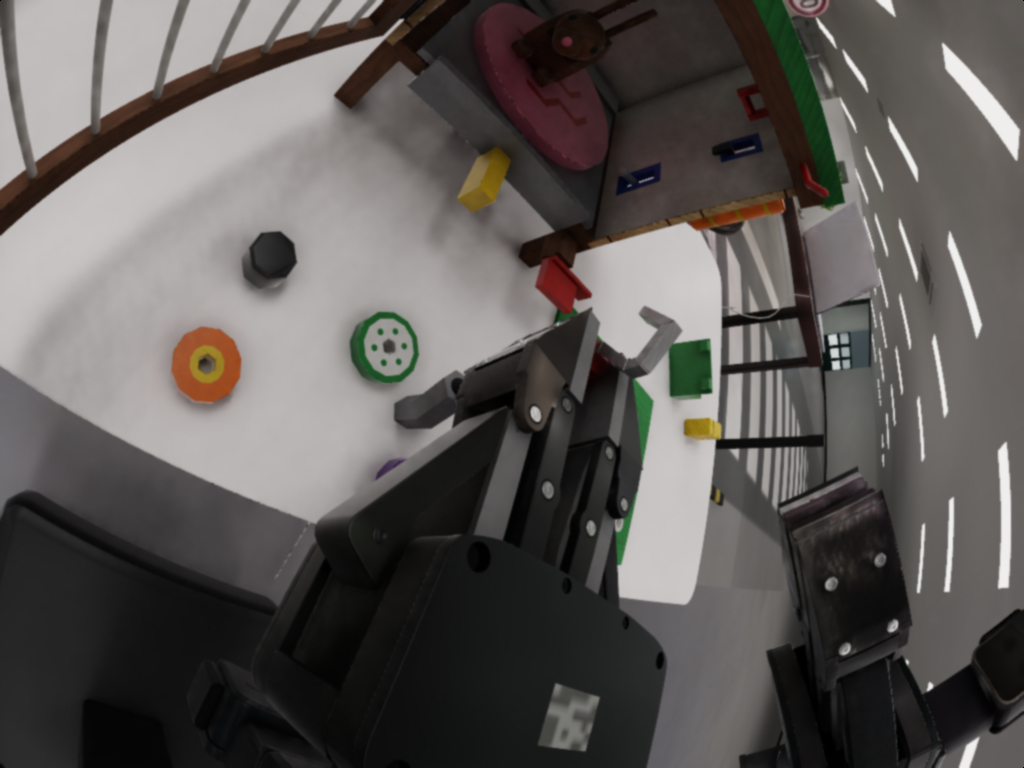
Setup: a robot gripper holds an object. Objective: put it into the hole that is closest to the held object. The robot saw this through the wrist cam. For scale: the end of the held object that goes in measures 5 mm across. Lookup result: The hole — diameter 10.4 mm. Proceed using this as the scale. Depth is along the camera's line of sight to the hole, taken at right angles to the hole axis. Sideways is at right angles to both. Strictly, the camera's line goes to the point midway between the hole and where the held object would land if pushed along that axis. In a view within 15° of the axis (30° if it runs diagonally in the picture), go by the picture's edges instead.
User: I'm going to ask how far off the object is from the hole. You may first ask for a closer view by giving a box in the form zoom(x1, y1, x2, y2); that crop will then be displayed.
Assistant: zoom(410, 360, 510, 460)
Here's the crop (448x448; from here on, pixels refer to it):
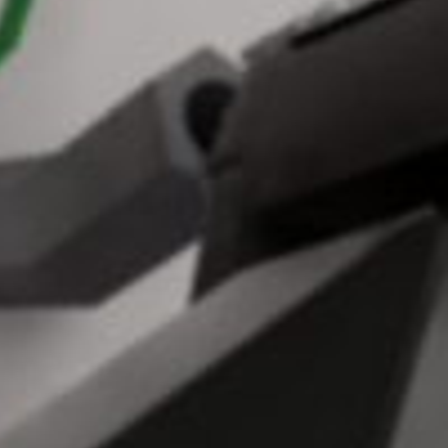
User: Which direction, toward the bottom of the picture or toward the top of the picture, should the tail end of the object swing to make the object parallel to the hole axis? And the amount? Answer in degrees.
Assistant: Unclear from this view: probably between 23° up and 7° down. I'd look again from closer, or from another side.
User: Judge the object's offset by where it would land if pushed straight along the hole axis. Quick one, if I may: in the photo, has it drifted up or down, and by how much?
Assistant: Down, 4.5 mm
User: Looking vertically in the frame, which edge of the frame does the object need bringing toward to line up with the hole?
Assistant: The top edge
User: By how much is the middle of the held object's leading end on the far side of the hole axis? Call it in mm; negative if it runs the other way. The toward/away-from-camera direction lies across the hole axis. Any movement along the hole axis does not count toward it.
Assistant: -9.1
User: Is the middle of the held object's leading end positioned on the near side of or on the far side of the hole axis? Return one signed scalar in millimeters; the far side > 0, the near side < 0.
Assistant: -9.1
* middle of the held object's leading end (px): (210, 190)
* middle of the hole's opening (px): (225, 125)
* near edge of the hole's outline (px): (195, 146)
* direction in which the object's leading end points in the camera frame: [-0.71, 0.25, 0.66]
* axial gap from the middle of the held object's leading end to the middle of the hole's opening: 2.1 mm
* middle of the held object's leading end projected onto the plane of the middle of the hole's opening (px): (198, 199)
